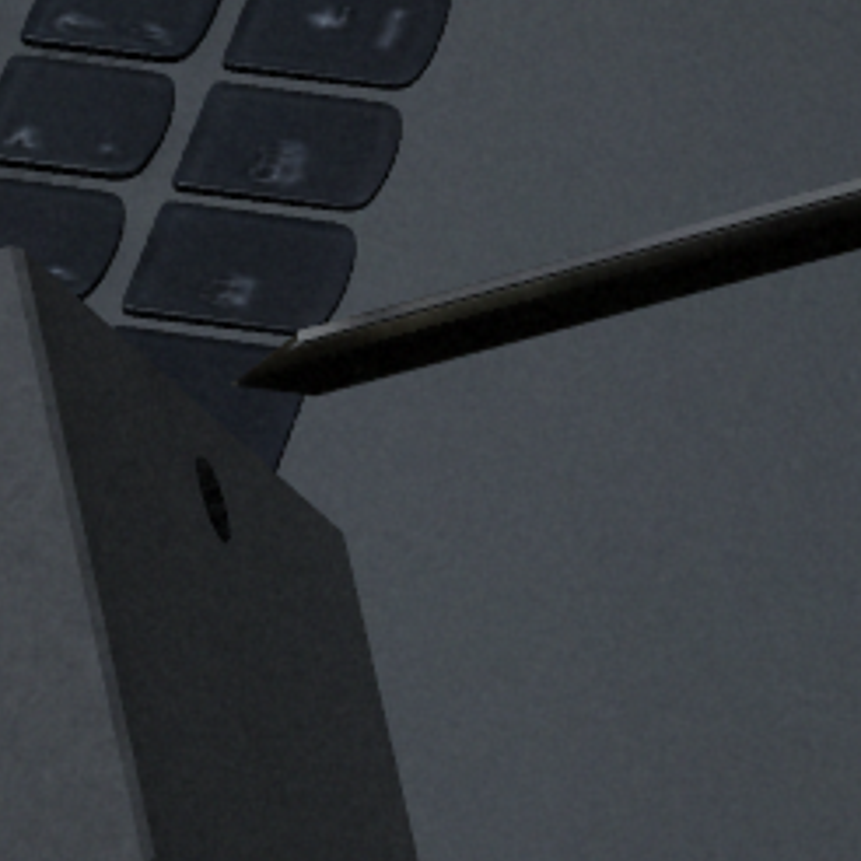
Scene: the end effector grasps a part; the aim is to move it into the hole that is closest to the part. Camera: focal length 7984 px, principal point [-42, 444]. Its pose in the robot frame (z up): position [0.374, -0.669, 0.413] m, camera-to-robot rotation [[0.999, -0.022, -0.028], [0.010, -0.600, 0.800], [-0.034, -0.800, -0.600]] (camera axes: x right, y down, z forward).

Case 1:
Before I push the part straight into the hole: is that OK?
No. Swing the part's tail end 6.7° towards the camera, pivoting on its leading end. Shift the part 6 mm down in the image and 5 mm away from the camera. Then push it straight in.

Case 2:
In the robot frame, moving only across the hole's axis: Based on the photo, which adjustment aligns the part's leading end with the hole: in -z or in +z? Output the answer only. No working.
-z

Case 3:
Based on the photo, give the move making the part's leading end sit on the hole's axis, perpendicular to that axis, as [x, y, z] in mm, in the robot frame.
[2.7, 0.0, -7.4]

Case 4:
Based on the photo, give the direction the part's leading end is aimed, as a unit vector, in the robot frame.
[-0.97, -0.06, -0.25]

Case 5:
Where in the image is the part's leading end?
[229, 385]

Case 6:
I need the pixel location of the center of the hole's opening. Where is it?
[212, 496]

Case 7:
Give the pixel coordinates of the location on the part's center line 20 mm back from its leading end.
[539, 302]

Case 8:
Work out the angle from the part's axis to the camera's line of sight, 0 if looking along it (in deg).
84.6

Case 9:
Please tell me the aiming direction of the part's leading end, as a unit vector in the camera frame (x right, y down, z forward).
[-0.96, 0.26, 0.13]

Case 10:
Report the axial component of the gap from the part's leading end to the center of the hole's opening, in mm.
4

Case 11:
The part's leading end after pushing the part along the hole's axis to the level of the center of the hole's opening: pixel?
[167, 404]

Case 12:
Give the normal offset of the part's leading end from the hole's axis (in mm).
8
